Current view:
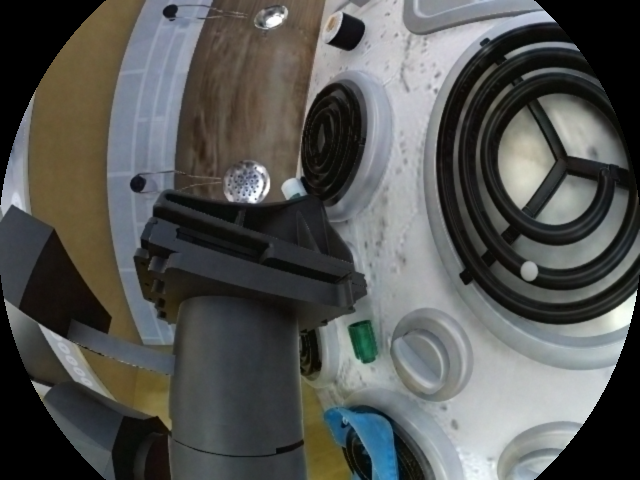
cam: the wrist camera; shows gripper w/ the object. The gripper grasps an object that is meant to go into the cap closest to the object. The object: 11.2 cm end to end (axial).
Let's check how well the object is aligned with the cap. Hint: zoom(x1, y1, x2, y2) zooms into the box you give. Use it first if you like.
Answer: zoom(300, 270, 400, 370)
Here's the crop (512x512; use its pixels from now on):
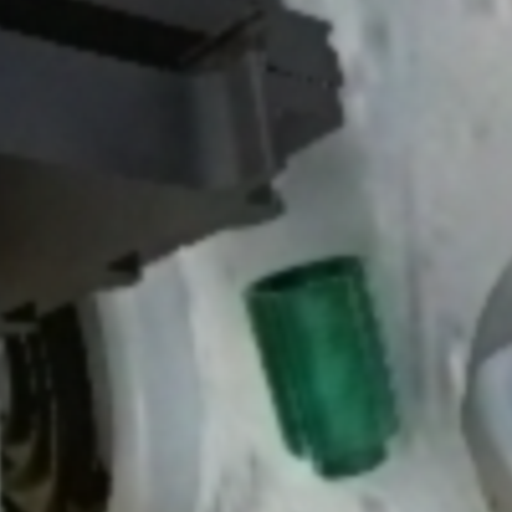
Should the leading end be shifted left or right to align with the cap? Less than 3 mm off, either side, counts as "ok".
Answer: ok
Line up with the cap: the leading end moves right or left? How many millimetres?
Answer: 2 mm right
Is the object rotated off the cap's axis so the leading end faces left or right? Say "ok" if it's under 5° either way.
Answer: Right
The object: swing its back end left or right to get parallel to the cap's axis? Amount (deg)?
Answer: 12° right
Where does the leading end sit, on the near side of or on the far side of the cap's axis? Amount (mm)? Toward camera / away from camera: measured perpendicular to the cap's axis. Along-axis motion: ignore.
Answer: Can't tell exactly from this view: somewhere between 5 mm to the near side and 10 mm to the far side. I'd look again from closer, or from another side.
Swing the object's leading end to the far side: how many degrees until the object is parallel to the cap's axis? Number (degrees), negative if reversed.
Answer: 8
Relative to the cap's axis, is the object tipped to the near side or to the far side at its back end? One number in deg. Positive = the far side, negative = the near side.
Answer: 8
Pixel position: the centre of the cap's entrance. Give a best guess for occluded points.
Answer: (304, 274)
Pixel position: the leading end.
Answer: (275, 218)
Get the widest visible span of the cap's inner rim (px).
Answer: 110
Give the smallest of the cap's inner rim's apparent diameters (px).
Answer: 21
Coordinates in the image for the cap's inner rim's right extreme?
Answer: (358, 259)
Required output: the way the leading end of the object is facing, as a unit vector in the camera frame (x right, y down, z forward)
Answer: [0.41, 0.84, -0.36]
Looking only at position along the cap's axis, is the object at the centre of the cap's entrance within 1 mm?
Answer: No
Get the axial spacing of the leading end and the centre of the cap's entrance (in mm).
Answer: 8
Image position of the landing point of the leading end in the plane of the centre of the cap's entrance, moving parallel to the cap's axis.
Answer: (289, 274)
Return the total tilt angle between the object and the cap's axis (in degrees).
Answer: 14
